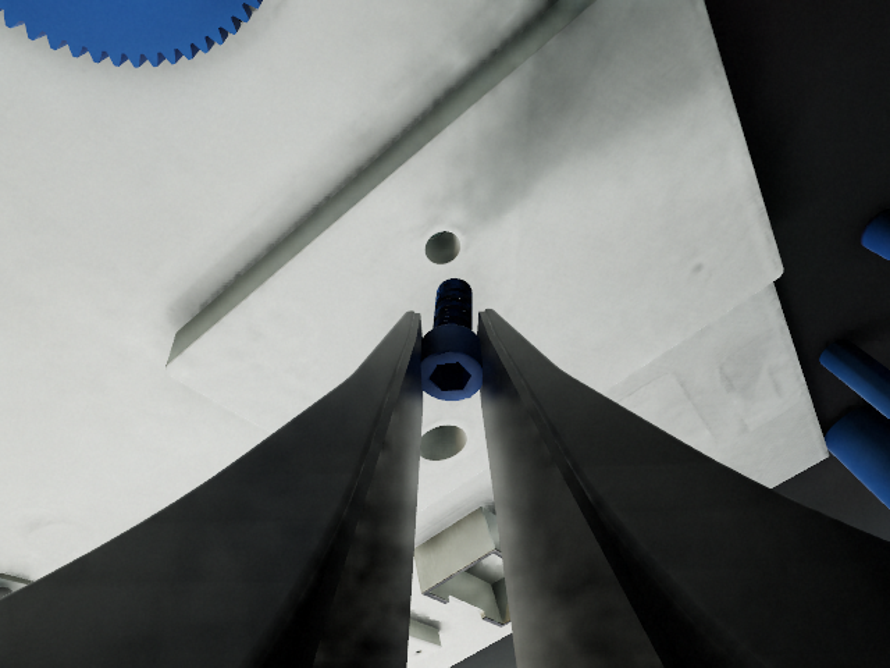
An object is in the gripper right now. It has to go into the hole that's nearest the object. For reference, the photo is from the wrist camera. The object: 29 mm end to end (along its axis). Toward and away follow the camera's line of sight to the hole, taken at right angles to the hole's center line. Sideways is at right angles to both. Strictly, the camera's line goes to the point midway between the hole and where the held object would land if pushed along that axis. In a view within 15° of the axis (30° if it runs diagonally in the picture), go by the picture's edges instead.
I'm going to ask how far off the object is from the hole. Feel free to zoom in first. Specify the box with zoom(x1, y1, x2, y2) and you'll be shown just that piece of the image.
zoom(400, 220, 580, 400)
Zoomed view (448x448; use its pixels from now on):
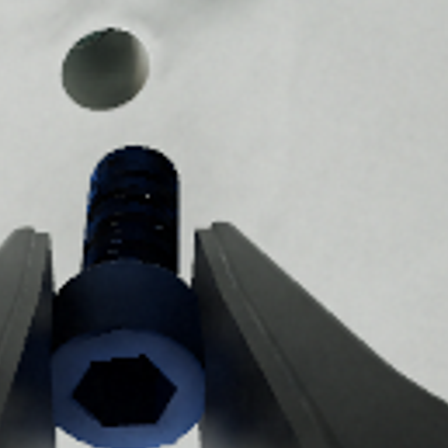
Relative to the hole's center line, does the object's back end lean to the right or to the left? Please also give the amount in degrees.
left, 14.1 degrees
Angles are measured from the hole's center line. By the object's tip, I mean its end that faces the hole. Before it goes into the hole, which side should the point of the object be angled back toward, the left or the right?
It should be angled back toward the left.
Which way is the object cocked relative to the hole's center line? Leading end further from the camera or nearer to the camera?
further
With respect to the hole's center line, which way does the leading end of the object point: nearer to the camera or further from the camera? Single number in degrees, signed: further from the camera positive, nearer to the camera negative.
+6.0
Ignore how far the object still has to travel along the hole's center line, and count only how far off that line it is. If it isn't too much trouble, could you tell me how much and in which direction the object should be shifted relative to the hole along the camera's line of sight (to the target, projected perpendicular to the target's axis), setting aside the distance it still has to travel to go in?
2 mm toward the camera
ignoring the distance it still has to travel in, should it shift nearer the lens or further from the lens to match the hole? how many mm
nearer the lens, 2 mm
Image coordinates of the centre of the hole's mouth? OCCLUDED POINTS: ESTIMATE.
(106, 70)
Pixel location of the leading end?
(134, 181)
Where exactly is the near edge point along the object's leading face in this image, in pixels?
(119, 144)
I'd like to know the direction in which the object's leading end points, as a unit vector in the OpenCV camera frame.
[0.04, -0.61, 0.79]
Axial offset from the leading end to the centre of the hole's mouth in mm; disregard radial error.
17 mm
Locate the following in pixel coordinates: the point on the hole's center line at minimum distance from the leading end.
(146, 157)
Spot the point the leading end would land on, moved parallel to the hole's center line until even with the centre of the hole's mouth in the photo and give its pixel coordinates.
(95, 93)
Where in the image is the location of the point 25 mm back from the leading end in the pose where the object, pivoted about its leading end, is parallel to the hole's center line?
(213, 358)
